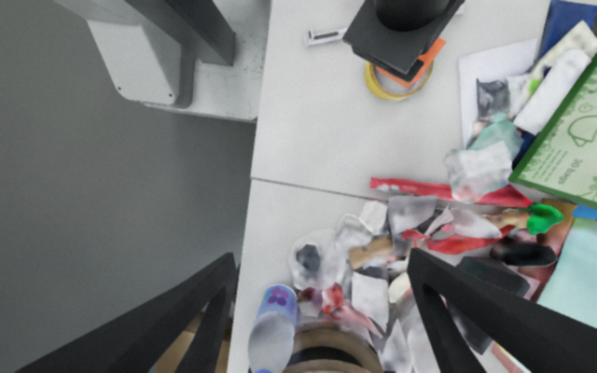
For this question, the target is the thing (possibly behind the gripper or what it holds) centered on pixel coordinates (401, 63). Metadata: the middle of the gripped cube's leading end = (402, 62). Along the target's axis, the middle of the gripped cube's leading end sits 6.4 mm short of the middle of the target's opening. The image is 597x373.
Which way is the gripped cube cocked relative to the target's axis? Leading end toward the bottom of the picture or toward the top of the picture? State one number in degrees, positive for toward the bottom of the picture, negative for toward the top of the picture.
-1
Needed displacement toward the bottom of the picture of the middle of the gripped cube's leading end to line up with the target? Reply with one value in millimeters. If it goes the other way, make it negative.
-1
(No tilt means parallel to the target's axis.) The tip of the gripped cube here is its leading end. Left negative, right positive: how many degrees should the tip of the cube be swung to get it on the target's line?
-8°
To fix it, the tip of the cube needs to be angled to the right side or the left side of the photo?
It needs to be angled to the left side.
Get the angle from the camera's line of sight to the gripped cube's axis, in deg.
19°
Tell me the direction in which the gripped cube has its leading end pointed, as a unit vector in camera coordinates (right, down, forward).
[0.18, -0.18, 0.97]
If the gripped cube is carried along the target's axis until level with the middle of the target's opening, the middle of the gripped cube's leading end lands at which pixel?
(400, 64)
